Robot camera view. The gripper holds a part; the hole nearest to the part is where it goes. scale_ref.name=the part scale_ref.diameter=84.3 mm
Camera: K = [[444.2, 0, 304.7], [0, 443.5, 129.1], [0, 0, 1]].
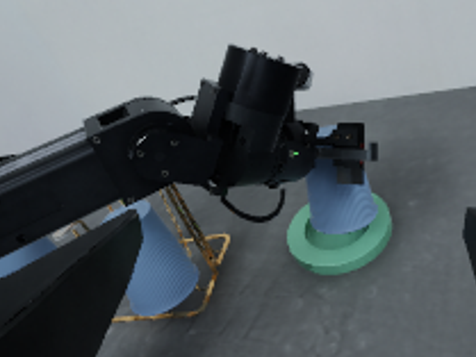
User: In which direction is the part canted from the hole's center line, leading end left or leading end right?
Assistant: Left

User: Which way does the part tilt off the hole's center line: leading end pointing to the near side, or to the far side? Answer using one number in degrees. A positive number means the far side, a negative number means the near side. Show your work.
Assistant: If it were straight, the part would be seen about 49° from end-on
It's seen about 59° from end-on
Its back end leans 59 - 49 = 10° to the far side, so its leading end points to the near side
Final answer: -10
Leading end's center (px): [343, 214]
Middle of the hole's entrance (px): [336, 223]
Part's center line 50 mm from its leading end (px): [335, 178]
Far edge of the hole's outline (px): [329, 203]
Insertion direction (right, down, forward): [0.31, 0.82, 0.48]
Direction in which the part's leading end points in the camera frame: [0.22, 0.92, 0.33]
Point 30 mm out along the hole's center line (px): [330, 206]
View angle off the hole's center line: 49°
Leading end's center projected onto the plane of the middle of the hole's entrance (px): [347, 224]
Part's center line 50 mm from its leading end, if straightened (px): [332, 183]
